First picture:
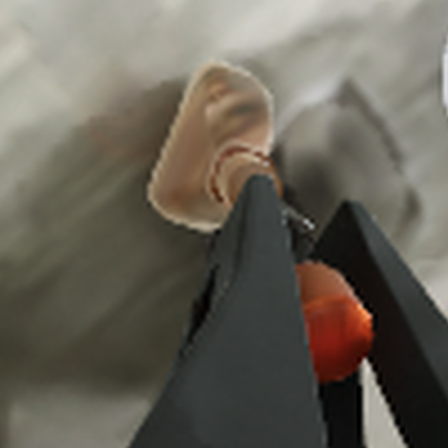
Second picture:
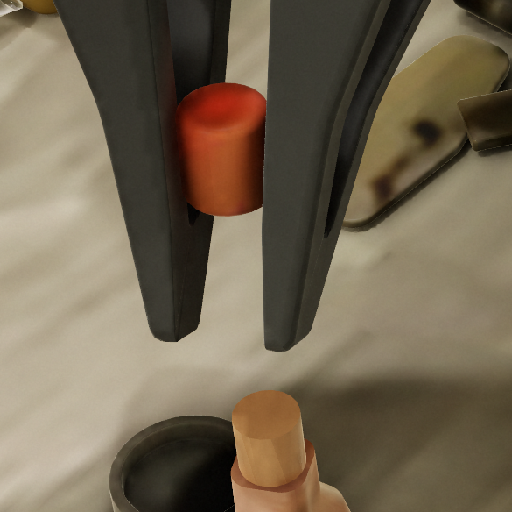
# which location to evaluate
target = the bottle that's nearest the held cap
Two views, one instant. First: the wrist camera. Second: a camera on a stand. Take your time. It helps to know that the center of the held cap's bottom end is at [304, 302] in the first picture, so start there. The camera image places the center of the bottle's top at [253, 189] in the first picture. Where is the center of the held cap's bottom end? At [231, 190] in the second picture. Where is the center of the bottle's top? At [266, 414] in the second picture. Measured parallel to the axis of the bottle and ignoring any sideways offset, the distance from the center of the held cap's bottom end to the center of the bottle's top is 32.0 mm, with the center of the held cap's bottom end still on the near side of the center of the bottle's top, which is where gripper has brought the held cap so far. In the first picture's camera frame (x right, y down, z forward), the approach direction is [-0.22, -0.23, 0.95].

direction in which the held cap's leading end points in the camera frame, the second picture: [0.04, 0.76, 0.65]
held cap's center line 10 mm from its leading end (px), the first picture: [322, 332]
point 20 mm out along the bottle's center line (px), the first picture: [282, 216]

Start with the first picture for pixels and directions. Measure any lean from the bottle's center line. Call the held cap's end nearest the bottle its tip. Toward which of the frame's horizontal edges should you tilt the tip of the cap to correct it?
Toward the bottom edge

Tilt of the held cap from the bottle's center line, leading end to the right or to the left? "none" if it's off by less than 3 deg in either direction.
none

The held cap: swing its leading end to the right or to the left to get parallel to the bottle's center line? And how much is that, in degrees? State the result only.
left, 1 deg
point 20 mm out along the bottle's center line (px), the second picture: [251, 307]

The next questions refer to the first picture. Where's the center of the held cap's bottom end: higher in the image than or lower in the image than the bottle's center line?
lower

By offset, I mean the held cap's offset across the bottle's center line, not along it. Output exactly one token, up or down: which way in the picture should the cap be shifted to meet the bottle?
up
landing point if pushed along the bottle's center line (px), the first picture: [255, 244]
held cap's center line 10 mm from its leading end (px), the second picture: [224, 127]
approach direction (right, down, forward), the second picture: [0.06, 0.71, 0.70]

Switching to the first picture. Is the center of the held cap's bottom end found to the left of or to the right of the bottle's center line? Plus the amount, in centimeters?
0.0 cm
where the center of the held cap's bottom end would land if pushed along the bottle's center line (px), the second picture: [255, 366]

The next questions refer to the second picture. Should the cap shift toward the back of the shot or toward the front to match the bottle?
Toward the front

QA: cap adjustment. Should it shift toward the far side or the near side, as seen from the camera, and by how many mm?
Near side, 9 mm

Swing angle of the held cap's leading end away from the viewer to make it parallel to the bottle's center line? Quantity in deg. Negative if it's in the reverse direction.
+4

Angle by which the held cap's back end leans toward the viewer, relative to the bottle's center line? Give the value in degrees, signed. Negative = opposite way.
-4
